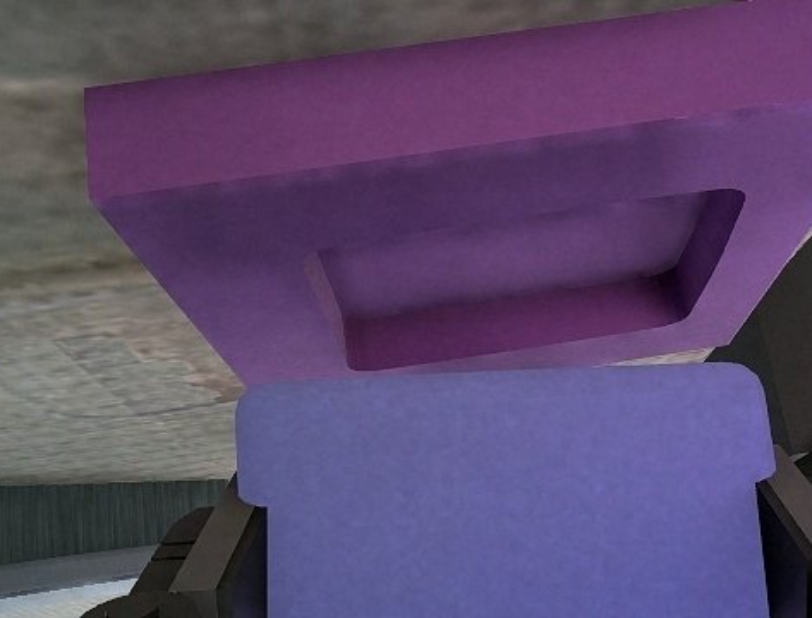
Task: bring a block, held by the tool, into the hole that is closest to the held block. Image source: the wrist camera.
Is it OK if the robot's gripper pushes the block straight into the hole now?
No. Swing the block's back end 7 degrees right and 6 degrees to the near side, pivoting on its leading end. Shift the block 7.2 mm right and 20.5 mm to the far side. Then push it straight in.
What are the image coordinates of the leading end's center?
[502, 402]
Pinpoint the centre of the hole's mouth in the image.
[525, 293]
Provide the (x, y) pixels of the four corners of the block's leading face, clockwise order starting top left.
[233, 378], [771, 355], [680, 418], [317, 434]
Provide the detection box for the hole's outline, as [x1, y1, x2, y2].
[294, 181, 763, 375]
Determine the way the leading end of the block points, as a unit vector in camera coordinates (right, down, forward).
[-0.05, -0.98, 0.21]
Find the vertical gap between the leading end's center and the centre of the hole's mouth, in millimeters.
24.3 mm
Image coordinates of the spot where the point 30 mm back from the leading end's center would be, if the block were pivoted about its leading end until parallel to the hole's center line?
[534, 593]
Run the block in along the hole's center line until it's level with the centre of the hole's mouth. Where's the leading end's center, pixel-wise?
[478, 261]
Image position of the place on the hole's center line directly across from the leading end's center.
[549, 421]
